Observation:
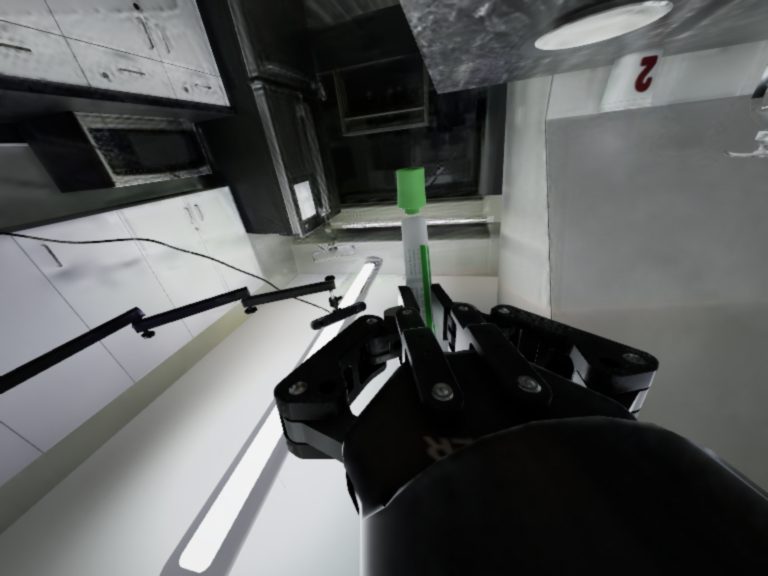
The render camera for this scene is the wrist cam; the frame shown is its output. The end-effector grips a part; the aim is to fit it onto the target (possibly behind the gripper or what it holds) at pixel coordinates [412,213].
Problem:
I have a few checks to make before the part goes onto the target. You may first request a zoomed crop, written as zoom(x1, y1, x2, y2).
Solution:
zoom(370, 180, 470, 280)
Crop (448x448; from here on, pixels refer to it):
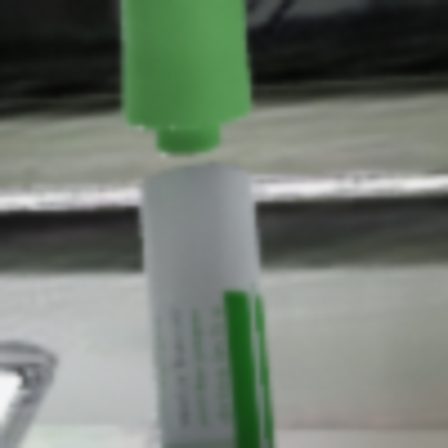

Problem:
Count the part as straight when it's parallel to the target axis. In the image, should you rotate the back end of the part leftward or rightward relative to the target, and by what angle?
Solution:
Leftward, 2°

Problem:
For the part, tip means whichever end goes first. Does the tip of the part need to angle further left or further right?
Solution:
Further right

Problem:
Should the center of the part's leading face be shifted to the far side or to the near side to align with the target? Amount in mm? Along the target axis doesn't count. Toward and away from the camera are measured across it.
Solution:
Unclear from this view: somewhere between 4 mm to the near side and 9 mm to the far side. I'd look again from closer, or from another side.

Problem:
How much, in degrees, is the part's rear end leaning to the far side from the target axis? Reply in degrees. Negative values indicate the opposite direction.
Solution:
-32

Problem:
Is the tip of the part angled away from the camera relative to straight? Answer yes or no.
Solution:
yes

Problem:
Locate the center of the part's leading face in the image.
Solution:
(194, 181)

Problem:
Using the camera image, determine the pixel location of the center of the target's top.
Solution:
(188, 148)

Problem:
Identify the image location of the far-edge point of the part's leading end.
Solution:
(196, 197)

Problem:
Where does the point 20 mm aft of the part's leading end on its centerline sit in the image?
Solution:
(205, 311)

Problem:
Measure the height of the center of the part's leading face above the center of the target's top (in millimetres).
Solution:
5

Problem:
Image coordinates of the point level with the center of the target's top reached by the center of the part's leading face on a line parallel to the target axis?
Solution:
(193, 147)

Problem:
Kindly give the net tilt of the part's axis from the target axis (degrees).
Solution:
33
